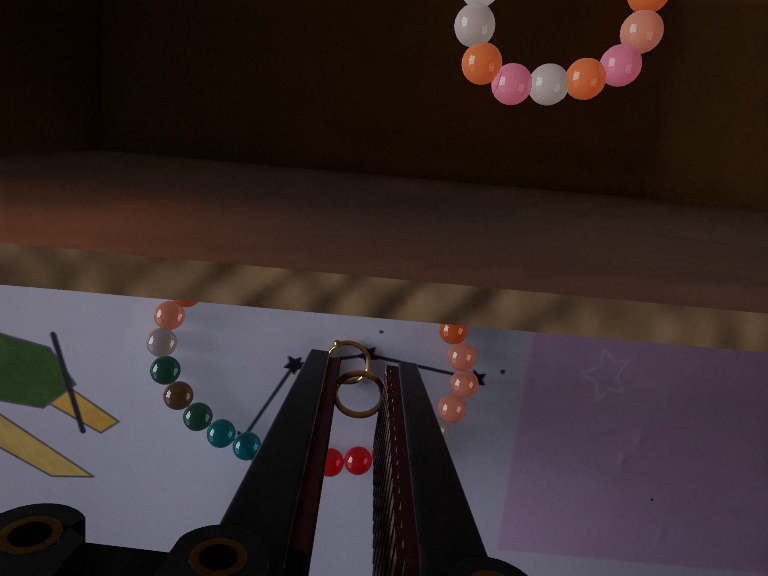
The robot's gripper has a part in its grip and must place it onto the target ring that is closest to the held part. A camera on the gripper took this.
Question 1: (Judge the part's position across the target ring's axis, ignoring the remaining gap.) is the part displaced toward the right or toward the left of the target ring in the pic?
toward the right
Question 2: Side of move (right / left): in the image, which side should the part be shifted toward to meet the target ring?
Left
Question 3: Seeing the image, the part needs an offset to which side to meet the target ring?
The left
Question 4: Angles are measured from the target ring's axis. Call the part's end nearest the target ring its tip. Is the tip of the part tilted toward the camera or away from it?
toward
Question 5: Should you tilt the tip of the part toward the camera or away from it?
away
